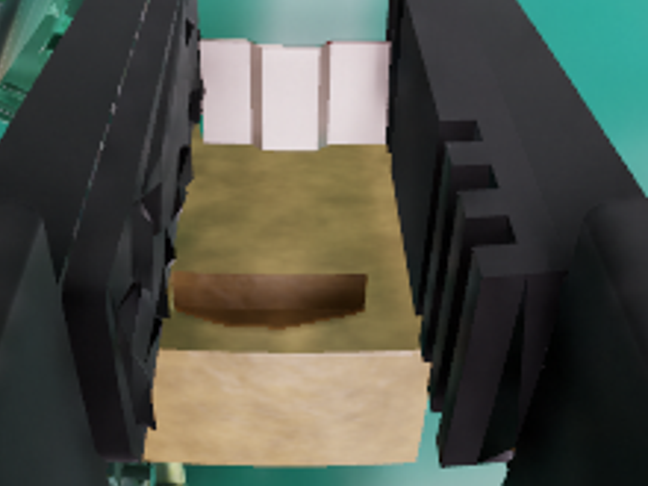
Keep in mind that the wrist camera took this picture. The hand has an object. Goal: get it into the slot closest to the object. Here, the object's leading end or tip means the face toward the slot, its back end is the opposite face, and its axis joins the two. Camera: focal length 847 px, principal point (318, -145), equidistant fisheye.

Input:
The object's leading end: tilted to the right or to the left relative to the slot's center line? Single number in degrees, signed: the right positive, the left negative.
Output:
0

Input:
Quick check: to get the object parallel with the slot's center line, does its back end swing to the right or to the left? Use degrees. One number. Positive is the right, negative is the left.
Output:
0

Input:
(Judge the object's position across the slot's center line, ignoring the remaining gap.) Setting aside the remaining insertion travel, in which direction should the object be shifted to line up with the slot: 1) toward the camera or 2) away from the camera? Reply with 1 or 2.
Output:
2

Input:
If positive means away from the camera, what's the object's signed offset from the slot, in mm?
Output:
-8 mm

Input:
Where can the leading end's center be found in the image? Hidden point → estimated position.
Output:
(298, 140)

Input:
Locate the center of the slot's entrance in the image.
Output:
(268, 300)

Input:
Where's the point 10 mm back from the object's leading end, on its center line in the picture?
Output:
(299, 40)

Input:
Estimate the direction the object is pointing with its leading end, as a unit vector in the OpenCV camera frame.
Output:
[-0.02, 0.96, 0.28]

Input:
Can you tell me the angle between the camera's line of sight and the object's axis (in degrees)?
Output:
54°

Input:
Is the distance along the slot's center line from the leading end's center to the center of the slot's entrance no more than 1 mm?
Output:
No

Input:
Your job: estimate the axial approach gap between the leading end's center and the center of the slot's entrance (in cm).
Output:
2.8 cm

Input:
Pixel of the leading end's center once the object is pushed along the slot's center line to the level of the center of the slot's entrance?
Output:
(295, 351)

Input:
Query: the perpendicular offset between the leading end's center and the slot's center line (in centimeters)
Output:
0.8 cm
